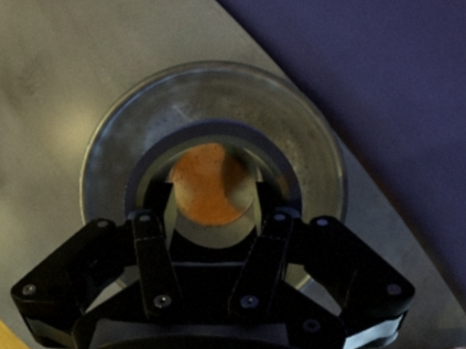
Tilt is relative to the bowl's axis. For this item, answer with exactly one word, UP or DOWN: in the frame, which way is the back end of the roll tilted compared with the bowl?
DOWN
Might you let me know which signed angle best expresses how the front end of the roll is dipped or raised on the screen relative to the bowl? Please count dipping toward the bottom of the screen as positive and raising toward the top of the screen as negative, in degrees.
-4.9°
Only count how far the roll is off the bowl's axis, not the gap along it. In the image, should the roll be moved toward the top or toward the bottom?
Bottom
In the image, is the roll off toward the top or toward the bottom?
Top
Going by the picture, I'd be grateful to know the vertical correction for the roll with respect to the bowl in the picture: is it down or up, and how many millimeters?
Down, 10.2 mm
